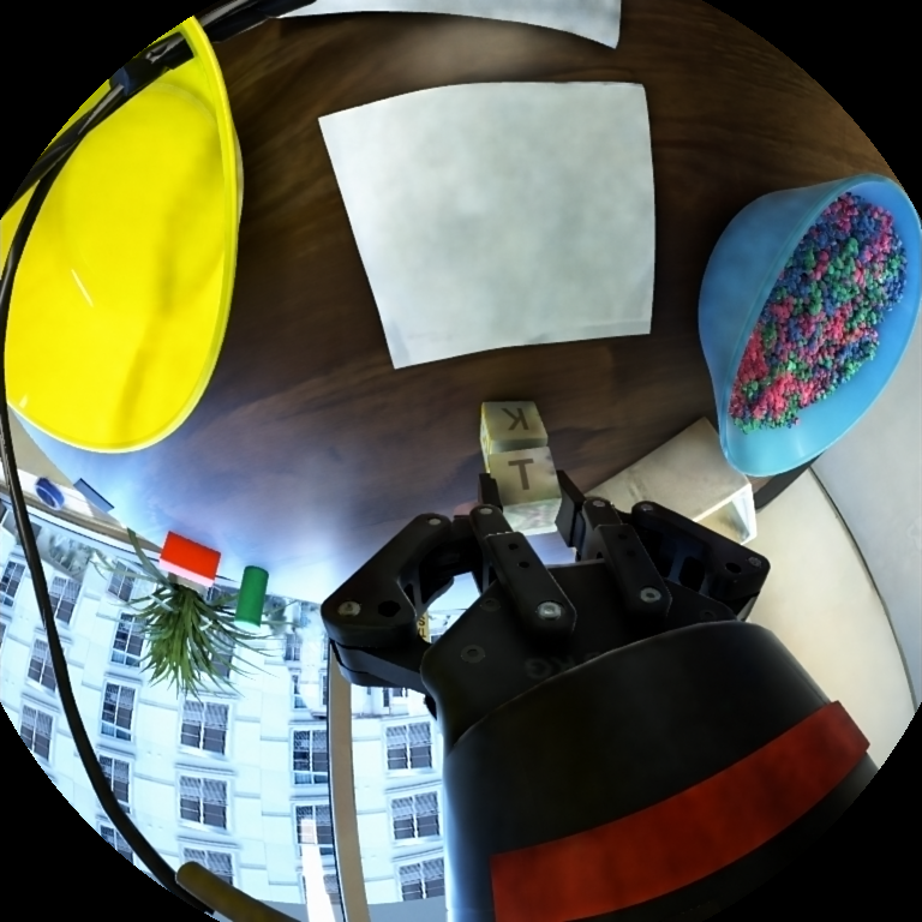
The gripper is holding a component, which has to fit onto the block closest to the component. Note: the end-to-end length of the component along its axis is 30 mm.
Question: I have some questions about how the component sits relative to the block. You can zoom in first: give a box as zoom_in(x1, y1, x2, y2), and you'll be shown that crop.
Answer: zoom_in(450, 420, 580, 550)
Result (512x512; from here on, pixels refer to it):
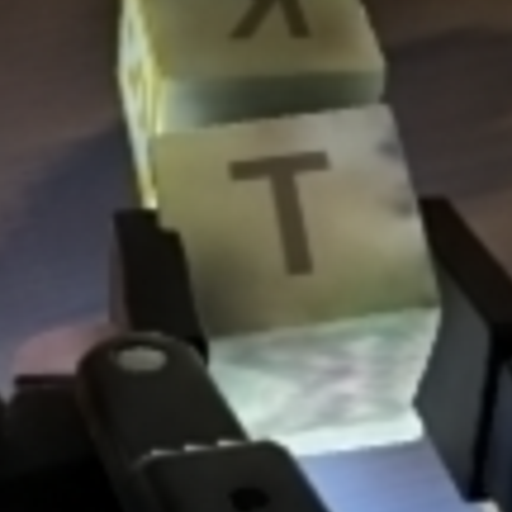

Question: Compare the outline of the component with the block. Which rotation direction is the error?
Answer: Counterclockwise

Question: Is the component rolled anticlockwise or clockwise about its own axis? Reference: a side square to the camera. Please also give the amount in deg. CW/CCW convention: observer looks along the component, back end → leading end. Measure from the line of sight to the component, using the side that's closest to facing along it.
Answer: clockwise, 6°

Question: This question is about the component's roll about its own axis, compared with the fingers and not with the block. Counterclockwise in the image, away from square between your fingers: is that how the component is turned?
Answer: Yes

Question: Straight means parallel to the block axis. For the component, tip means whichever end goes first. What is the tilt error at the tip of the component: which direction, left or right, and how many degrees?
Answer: Right, 3°

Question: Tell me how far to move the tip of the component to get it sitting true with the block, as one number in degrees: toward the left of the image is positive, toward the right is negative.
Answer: 3°

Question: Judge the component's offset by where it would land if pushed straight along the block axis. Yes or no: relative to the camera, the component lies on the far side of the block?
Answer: Yes

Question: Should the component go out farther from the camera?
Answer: No

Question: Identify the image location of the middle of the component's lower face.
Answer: [271, 194]

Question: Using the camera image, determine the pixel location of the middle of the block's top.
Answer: [264, 152]

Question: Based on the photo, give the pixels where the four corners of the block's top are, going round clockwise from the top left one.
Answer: [161, 78], [392, 66], [352, 217], [145, 231]

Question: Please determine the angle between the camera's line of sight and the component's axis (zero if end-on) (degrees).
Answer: 51°

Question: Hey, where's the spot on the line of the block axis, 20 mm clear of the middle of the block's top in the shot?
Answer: [295, 274]

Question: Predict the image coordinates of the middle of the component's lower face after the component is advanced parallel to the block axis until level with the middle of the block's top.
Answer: [263, 160]
